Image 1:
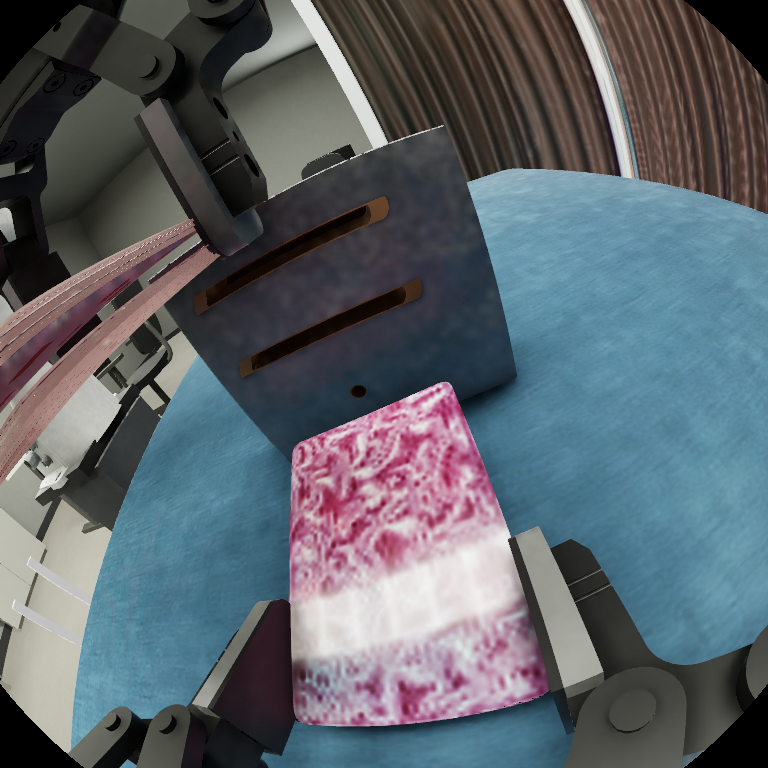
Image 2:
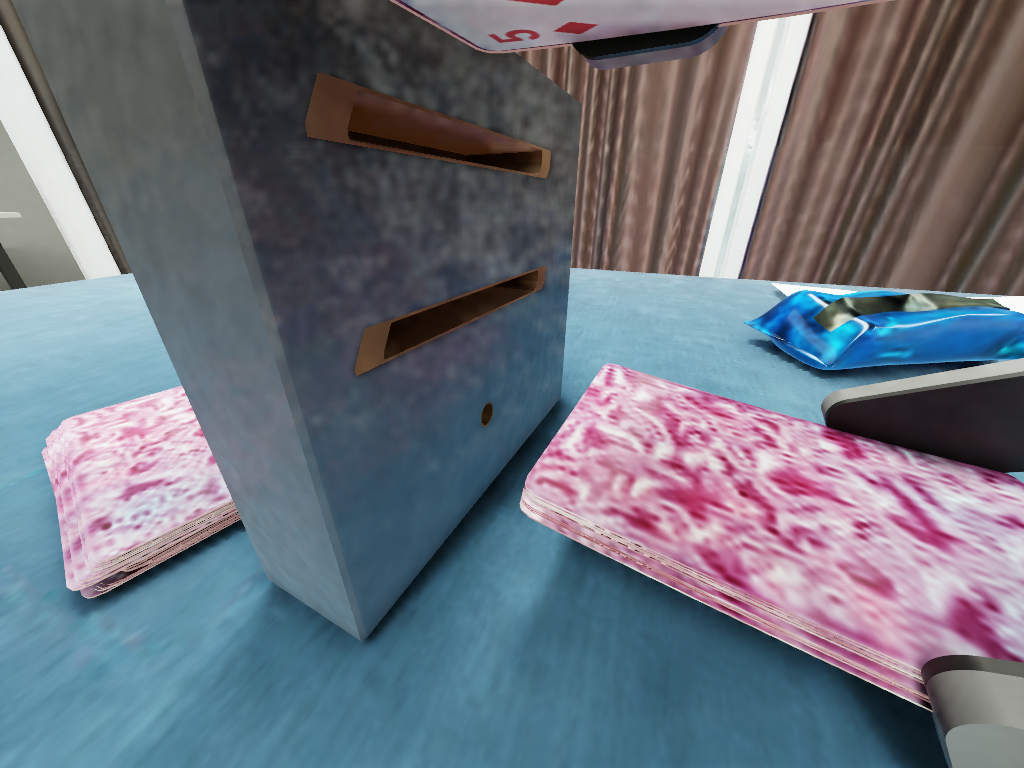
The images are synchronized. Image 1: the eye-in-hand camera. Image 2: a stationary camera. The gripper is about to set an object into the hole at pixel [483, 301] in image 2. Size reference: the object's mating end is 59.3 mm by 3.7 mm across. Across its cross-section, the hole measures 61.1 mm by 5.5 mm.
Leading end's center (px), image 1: (365, 418)
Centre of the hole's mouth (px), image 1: (322, 330)
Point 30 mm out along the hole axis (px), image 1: (317, 380)
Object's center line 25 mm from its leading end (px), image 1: (373, 483)
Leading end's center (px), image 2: (570, 415)
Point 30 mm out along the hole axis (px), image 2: (621, 319)
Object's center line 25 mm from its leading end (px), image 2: (683, 454)
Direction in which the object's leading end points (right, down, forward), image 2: [-0.88, -0.29, 0.38]
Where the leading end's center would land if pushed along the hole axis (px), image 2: (492, 396)
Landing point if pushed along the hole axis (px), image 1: (361, 381)
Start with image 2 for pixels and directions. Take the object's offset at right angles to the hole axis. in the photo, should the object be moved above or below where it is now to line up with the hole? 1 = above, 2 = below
1
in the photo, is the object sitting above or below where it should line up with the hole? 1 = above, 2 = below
2
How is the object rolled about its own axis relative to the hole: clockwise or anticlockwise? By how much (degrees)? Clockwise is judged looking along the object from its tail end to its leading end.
3° anticlockwise
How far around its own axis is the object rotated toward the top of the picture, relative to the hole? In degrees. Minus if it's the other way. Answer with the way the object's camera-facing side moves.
-3
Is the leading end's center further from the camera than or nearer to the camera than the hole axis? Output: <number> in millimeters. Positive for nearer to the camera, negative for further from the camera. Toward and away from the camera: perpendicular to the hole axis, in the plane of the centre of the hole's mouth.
-13.0
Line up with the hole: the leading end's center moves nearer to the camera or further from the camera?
Nearer
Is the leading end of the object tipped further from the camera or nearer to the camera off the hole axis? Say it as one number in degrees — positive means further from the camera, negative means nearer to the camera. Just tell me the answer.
-1
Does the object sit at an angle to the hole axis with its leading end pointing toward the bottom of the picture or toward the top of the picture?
Up
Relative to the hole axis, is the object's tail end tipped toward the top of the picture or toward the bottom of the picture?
Down
